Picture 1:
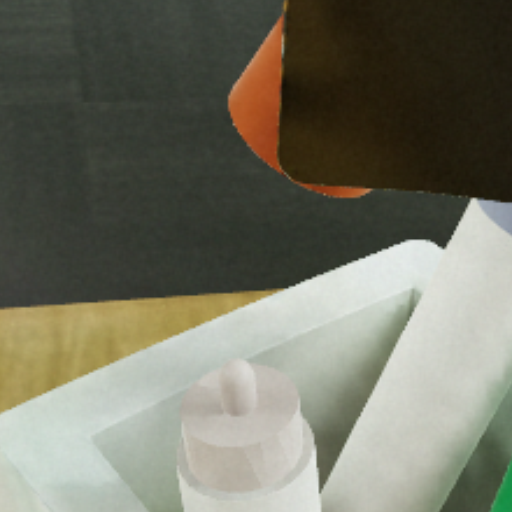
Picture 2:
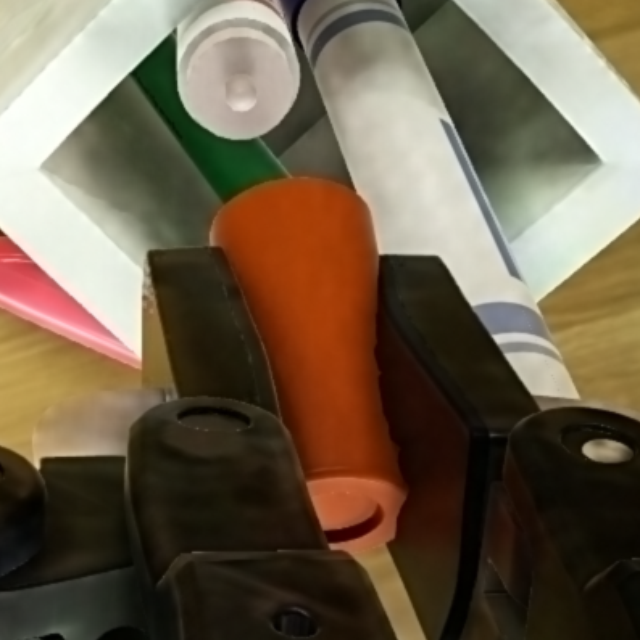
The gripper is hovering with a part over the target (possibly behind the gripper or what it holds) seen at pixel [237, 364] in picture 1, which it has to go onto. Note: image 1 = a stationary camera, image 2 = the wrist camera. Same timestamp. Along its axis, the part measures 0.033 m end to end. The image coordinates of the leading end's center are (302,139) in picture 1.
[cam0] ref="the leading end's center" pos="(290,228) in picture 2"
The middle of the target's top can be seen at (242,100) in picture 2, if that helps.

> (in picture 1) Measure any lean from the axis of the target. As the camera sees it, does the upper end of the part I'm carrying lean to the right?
Yes
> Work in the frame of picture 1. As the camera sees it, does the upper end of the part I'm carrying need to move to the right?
No
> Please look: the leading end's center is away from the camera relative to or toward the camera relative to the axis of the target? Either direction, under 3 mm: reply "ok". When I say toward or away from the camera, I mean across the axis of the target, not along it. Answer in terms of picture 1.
ok
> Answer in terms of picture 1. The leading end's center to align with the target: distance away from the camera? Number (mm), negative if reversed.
-2.1
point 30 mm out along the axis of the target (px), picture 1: (252,103)
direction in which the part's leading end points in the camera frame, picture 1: [-0.56, 0.73, 0.38]
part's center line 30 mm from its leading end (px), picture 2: (328,490)
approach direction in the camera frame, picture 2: [0.07, -0.42, 0.91]
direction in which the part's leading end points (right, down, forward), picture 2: [0.01, -0.78, 0.62]
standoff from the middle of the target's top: 25.3 mm
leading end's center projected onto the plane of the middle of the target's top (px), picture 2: (265,138)
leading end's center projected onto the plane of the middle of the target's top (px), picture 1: (286,352)
